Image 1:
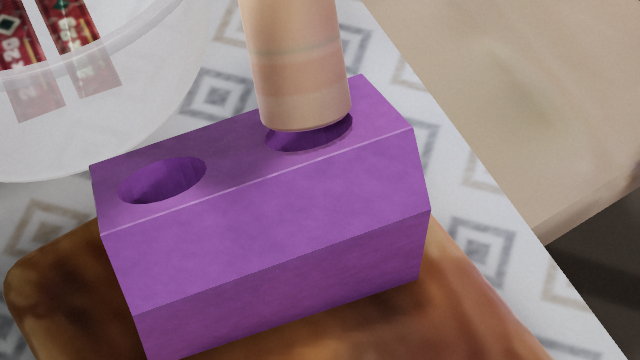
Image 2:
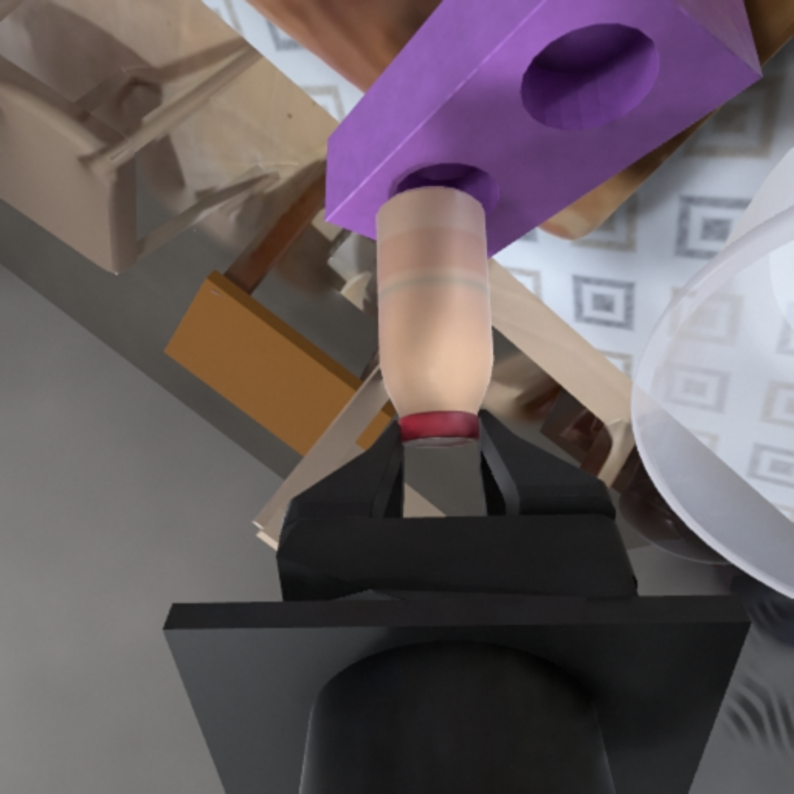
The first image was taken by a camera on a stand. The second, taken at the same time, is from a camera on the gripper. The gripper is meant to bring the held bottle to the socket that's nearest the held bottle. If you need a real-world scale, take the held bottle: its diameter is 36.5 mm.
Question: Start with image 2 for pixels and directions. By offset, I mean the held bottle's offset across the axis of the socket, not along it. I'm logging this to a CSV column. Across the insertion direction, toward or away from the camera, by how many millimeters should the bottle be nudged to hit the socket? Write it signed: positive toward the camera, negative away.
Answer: -5
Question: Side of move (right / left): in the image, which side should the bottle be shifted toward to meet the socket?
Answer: Right
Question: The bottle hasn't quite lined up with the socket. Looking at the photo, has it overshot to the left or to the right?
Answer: It has overshot to the left.
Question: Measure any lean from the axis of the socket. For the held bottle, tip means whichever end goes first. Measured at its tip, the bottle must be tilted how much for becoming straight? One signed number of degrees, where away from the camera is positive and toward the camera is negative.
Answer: +8°
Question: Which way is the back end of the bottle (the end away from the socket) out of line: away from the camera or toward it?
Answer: Away from the camera
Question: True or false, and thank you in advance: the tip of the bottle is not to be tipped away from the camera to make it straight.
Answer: False
